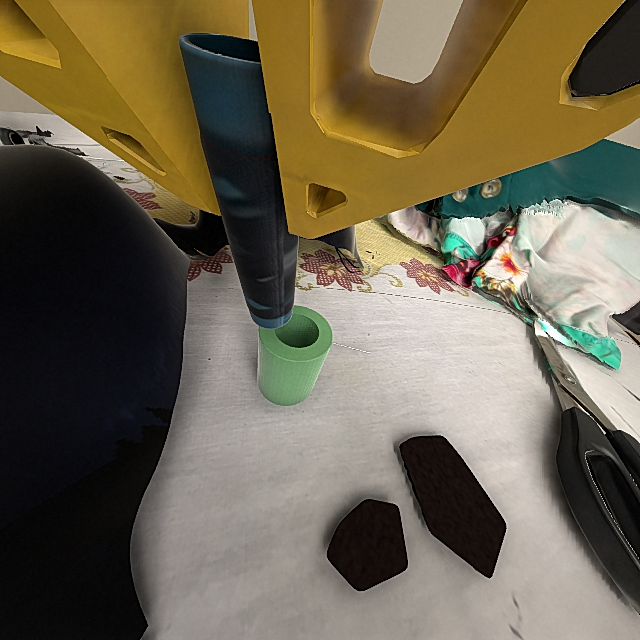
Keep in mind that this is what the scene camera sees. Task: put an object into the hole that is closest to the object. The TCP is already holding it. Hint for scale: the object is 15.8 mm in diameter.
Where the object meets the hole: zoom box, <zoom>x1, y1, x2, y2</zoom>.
<zoom>110, 100, 410, 400</zoom>
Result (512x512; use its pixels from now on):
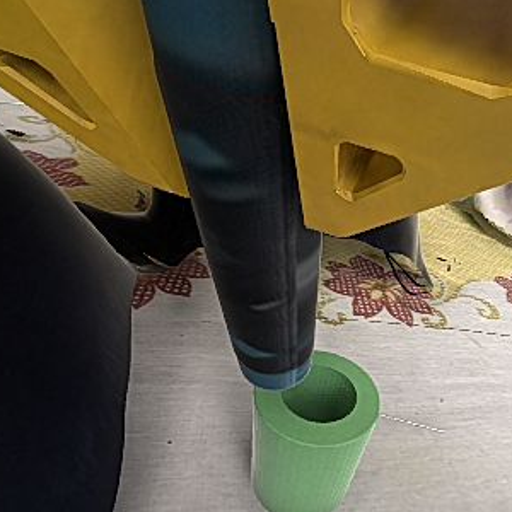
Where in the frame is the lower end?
[276, 360]
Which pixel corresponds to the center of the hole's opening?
[319, 392]
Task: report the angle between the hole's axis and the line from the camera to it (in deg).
42°
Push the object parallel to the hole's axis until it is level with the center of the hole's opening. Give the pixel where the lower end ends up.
[273, 390]
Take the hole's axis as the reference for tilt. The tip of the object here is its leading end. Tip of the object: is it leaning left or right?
Right.
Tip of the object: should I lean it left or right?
Left.
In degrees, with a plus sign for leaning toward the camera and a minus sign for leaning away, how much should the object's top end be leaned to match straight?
-14°
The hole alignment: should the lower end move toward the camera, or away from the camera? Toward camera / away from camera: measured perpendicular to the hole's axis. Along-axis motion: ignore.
Away
